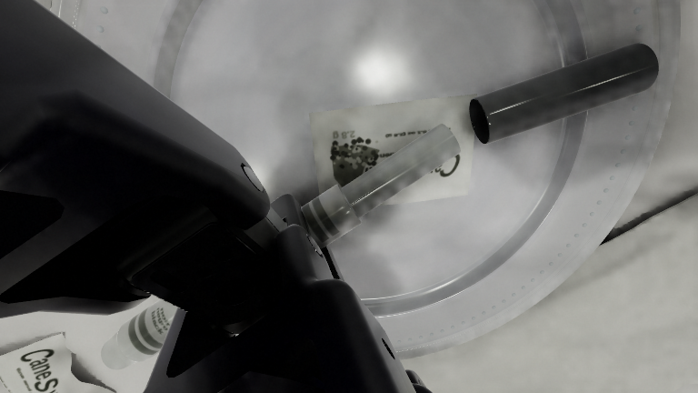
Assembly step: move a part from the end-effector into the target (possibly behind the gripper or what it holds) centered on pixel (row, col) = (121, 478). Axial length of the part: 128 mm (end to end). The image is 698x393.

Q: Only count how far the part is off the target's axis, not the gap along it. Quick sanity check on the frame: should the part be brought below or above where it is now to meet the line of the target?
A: Above

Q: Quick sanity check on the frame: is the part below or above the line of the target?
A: Below

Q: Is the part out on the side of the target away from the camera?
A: No

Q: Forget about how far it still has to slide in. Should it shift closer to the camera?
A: No

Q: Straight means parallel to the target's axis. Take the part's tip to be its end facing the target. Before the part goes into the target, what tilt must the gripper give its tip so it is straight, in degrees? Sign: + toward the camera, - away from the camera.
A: +4.1°

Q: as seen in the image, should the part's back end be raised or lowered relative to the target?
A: it should be raised.

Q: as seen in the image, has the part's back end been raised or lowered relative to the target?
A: it's been lowered.
